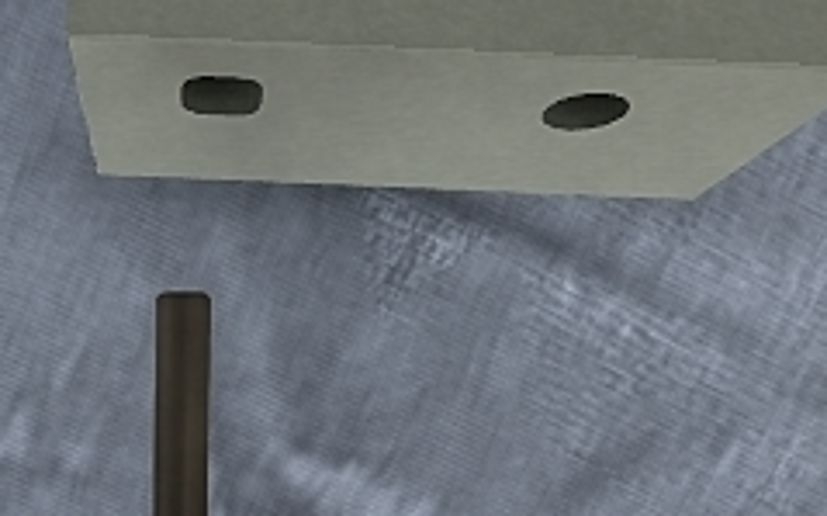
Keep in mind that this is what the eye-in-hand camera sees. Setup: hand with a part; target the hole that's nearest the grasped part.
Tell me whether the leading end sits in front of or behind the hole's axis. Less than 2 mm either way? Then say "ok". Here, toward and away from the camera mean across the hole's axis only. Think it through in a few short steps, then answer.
Leading end at (183,291), hole at (221,97)
Gap along the axis ≈ 25.4 mm
Pushed straight in, it lands at (192,84)
Its miss has a component of 11.4 px toward the viewer
Scale that way ≈ 3.99 px/mm
Offset = 11.4 / 3.99 = 2.9 mm
So: In front
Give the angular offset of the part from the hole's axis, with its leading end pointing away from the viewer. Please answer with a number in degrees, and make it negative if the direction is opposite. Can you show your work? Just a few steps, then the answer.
If it were straight, the part would be seen about 75° from end-on
It's seen about 90° from end-on
Its tail end leans 90 - 75 = 15° away from the viewer, so its leading end points toward the viewer
So: -15
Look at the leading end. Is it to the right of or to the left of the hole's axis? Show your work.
Leading end at (183,291), hole at (221,97)
Gap along the axis ≈ 25.4 mm
Pushed straight in, it lands at (192,84)
Its miss has a component of 29.6 px to the left
Scale that way ≈ 8.36 px/mm
Offset = 29.6 / 8.36 = 3.5 mm
So: Left
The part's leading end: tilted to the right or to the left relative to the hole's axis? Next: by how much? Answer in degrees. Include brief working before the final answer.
Leading end at (183,291)
20 mm back along its center line: (180,468)
If it were straight, that would be at (175,470)
The difference has a component of 4.7 px to the right
At about 9.01 px/mm, that's 4.7 / 9.01 = 0.5 mm
Its tail end leans asin(0.5 / 20) = 1° that way, so its leading end points to the left
So: 1° left
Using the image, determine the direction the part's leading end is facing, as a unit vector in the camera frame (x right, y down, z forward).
[0.02, -1.00, -0.06]
